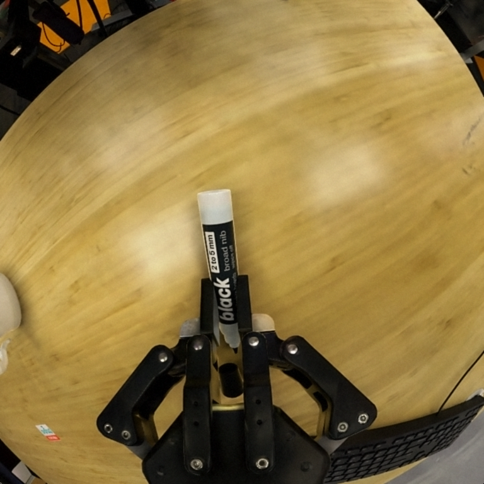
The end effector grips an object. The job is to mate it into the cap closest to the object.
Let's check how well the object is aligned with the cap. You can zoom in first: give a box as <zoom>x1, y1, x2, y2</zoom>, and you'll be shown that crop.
<zoom>170, 310, 270, 410</zoom>
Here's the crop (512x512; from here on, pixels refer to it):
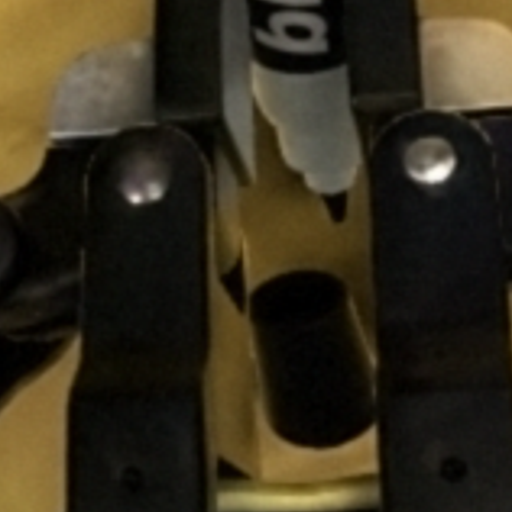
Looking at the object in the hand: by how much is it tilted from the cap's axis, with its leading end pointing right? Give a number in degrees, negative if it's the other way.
-2
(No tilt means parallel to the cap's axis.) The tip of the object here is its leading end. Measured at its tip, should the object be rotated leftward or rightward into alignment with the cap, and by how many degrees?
Rightward, 2°
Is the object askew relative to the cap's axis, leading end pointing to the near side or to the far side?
far side
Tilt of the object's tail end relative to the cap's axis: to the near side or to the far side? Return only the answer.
near side
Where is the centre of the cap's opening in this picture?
[296, 299]
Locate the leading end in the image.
[337, 215]
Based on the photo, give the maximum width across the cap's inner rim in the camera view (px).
89
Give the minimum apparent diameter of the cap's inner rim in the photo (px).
51
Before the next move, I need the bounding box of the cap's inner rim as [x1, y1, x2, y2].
[253, 273, 340, 325]
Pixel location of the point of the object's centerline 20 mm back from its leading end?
[320, 110]
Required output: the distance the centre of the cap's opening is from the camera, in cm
18.5 cm
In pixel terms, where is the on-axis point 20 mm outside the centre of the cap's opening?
[270, 190]
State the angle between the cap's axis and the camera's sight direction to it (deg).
53
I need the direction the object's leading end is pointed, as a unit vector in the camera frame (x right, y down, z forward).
[0.09, 0.95, 0.30]
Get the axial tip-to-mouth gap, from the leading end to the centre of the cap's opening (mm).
13.7
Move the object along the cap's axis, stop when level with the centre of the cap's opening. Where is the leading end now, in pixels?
[353, 289]
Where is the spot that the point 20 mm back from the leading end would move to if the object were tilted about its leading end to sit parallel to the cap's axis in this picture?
[312, 97]
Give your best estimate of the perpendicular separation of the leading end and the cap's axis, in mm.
8.4
